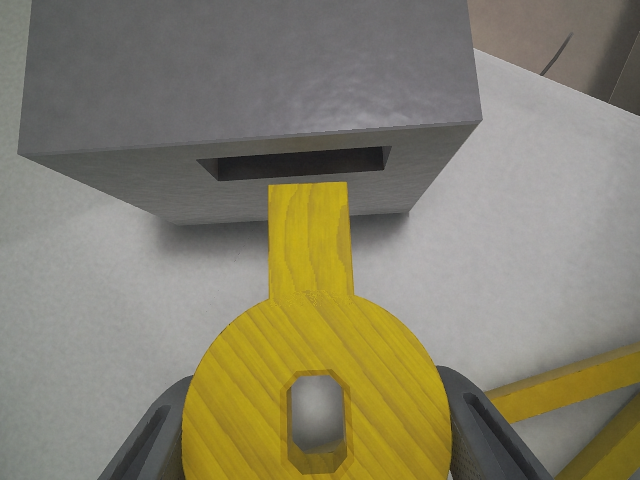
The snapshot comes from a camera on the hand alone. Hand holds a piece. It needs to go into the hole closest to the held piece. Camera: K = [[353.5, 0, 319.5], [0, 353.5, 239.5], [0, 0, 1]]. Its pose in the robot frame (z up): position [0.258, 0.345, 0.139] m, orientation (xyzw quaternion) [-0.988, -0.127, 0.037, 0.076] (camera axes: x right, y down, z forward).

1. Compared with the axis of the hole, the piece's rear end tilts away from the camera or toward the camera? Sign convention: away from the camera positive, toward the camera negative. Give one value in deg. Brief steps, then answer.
If it were straight, the piece would be seen about 73° from end-on
It's seen about 68° from end-on
Its rear end leans 73 - 68 = 5° toward the camera, so its leading end points away from the camera
So: -5

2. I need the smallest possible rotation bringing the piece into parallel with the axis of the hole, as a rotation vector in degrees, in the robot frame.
[5, 2, 0]

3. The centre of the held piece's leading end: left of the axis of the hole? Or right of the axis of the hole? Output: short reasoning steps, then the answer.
Leading end at (308, 194), hole at (296, 165)
Gap along the axis ≈ 7.3 mm
Pushed straight in, it lands at (307, 165)
Its miss has a component of 10.7 px right
Scale that way ≈ 4.03 px/mm
Offset = 10.7 / 4.03 = 2.7 mm
So: Right

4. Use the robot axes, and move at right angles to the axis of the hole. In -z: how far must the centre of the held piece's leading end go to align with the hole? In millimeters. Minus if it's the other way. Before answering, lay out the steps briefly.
Move right ≈ -2.6 mm, along [0.95, 0.30, -0.09]
Move away from the camera ≈ -0.6 mm, along [-0.08, -0.03, -1.00]
z: -2.6 × -0.09 + -0.6 × -1.0 = 0.8 mm
So: -0.8

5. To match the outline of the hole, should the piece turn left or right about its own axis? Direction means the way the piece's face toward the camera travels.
Left

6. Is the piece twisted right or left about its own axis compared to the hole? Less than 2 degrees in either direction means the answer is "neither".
Right

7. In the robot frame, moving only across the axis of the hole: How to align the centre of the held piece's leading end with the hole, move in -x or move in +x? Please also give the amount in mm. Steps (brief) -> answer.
Move right ≈ -2.6 mm, along [0.95, 0.30, -0.09]
Move away from the camera ≈ -0.6 mm, along [-0.08, -0.03, -1.00]
x: -2.6 × 0.95 + -0.6 × -0.08 = -2.4 mm
So: 2.4 mm -x

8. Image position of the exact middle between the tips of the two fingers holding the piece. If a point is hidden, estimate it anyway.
(315, 391)

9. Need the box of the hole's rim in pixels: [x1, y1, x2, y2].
[194, 145, 392, 181]

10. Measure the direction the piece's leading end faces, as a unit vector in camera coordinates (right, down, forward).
[-0.04, -0.97, 0.25]

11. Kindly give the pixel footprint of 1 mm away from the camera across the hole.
1.5

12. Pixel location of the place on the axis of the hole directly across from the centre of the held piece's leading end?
(297, 193)
